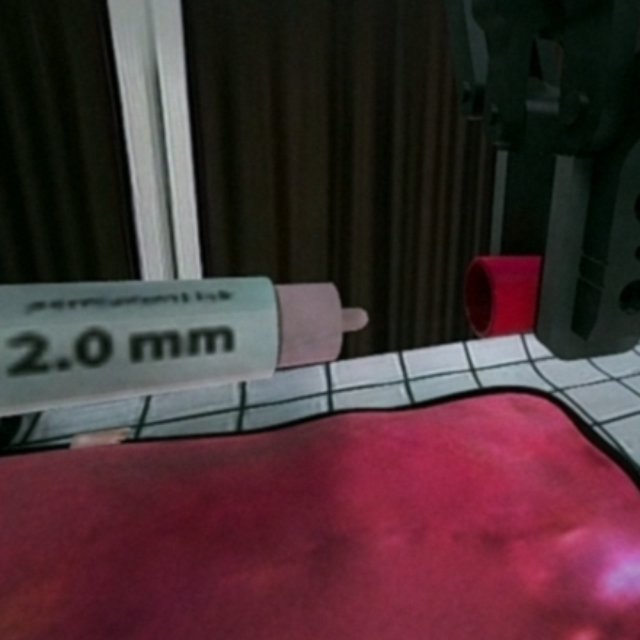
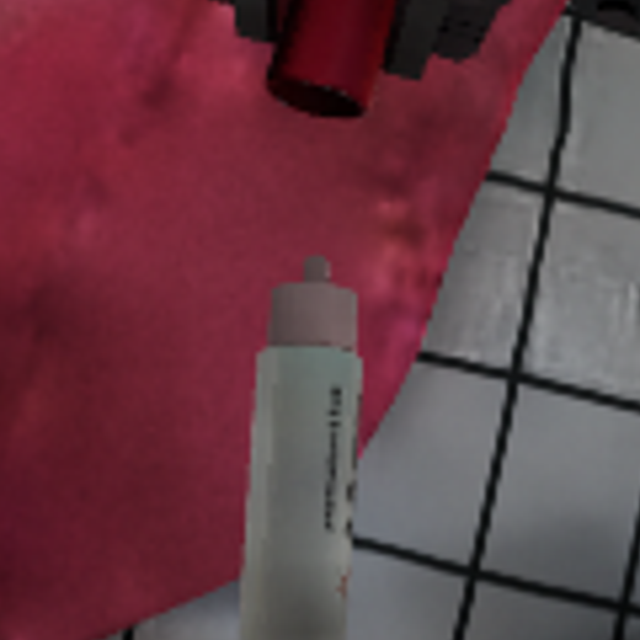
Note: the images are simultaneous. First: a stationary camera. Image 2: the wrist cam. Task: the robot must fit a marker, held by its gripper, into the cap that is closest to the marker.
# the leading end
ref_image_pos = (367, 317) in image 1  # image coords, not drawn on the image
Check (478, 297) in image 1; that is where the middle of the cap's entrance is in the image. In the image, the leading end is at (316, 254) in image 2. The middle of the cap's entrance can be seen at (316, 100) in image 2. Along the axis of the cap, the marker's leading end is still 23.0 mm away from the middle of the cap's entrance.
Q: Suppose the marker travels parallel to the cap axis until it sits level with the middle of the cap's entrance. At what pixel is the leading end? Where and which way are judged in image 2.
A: (354, 109)
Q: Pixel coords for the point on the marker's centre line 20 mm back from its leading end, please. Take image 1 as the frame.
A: (234, 329)
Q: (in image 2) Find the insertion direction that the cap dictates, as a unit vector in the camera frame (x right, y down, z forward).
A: [0.25, -0.97, -0.05]
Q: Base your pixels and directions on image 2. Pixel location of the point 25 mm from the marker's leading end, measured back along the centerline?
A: (306, 423)
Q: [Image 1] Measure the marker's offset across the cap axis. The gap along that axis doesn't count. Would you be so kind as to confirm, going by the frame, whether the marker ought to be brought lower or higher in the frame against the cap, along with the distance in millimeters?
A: Higher, 2.0 mm
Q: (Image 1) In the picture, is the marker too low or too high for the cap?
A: It's too low in the picture.
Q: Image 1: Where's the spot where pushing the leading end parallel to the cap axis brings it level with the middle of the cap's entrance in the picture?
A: (489, 307)
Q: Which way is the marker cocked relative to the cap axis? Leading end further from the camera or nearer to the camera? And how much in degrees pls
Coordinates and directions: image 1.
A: 12° further
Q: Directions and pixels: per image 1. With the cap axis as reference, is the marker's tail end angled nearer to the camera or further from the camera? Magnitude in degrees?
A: 12° nearer
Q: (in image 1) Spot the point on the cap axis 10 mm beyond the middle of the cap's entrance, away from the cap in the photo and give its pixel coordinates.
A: (430, 301)
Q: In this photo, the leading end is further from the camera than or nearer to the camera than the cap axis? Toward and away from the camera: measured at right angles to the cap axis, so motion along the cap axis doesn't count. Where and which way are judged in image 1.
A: Nearer
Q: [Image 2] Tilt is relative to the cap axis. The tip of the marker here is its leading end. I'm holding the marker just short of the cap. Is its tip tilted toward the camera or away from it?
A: Away from the camera.
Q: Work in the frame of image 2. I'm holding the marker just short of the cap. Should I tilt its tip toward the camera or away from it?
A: Toward the camera.
